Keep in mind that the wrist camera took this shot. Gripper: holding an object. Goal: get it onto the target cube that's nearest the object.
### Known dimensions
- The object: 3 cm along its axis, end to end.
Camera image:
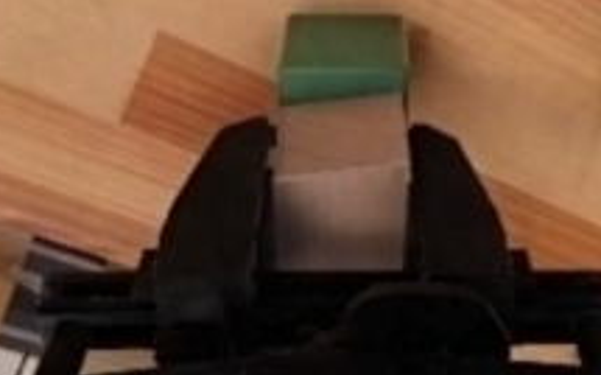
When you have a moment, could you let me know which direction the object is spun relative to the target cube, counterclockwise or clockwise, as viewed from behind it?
Counterclockwise
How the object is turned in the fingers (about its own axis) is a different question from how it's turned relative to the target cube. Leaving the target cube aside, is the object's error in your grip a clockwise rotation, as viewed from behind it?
No
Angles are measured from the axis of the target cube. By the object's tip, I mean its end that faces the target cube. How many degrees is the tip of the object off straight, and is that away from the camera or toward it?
2°, away from the camera
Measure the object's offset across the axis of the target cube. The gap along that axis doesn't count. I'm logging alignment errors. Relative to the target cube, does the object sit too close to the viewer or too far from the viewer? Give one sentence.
It sits too far from the viewer.
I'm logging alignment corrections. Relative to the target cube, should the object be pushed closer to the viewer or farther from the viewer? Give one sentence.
It should be pushed closer to the viewer.
